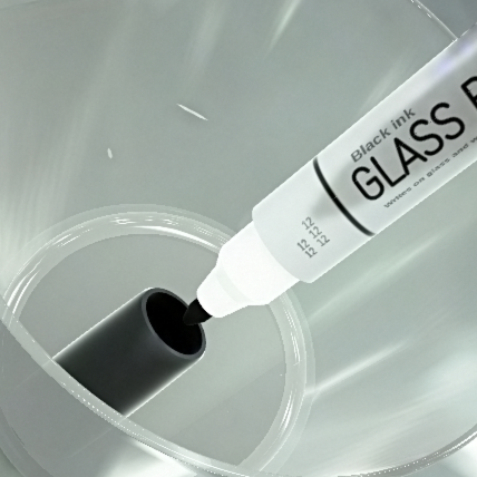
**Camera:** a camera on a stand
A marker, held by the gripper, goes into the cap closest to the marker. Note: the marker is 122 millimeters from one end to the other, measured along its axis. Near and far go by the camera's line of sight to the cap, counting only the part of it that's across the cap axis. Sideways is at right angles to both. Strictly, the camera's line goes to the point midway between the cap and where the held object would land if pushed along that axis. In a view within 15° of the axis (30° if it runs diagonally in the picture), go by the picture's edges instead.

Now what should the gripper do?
It's lined up and straight, so guide it straight in.

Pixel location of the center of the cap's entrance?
(175, 323)

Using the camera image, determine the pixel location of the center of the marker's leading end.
(185, 322)

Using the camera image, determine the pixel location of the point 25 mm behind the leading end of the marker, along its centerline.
(288, 240)

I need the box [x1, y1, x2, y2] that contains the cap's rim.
[145, 292, 202, 355]

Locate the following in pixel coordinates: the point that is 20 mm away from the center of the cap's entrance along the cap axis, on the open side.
(255, 262)

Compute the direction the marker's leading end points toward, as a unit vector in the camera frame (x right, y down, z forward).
[-0.76, 0.55, 0.34]

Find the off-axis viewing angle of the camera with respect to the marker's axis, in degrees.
59

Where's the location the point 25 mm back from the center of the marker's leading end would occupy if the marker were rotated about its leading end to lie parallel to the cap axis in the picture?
(289, 243)

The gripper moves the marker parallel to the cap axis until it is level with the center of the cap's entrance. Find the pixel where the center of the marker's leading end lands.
(174, 330)
